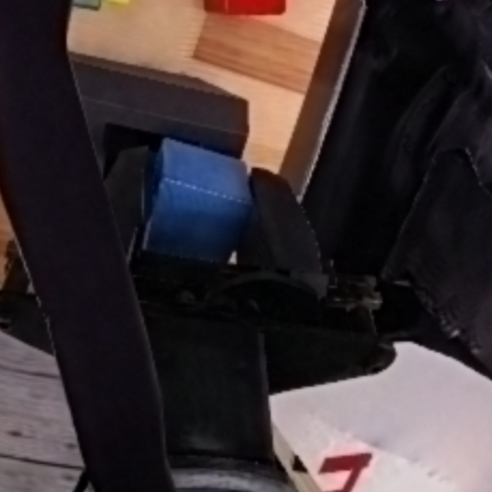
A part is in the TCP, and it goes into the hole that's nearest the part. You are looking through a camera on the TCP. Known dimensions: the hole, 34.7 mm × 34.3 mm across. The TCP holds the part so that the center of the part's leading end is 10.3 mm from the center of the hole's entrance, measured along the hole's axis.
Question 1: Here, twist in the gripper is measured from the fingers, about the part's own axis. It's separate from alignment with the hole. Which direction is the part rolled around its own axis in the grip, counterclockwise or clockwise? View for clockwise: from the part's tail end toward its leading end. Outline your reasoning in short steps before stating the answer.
Across its leading end, its midline runs from [150, 172] to [231, 196]
Square in the fingers, that would run from [149, 177] to [233, 191]
So it's rolled about 9° clockwise
Answer: Clockwise
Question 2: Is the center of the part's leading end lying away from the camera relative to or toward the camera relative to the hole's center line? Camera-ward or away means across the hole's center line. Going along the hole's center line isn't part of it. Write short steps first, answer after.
Leading end at [191, 184], hole at [146, 172]
Gap along the axis ≈ 10.3 mm
Pushed straight in, it lands at [194, 168]
Its miss has a component of 13.6 px toward the camera
Scale that way ≈ 2.29 px/mm
Offset = 13.6 / 2.29 = 5.9 mm
Answer: Toward
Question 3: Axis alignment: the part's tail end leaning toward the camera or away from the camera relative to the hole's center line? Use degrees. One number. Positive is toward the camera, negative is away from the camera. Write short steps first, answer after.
If it were straight, the part would be seen about 36° from end-on
It's seen about 27° from end-on
Its tail end leans 36 - 27 = 9° toward the camera, so its leading end points away from the camera
Answer: 9
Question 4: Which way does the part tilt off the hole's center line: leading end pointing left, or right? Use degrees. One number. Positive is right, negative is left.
-4
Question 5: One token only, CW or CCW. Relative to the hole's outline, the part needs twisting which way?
CCW
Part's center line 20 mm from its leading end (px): [193, 213]
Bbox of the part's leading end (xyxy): [137, 135, 246, 230]
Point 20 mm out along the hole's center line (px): [137, 205]
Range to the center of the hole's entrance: 22.3 cm
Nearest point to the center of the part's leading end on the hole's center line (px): [141, 188]
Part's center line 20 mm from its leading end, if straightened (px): [186, 221]
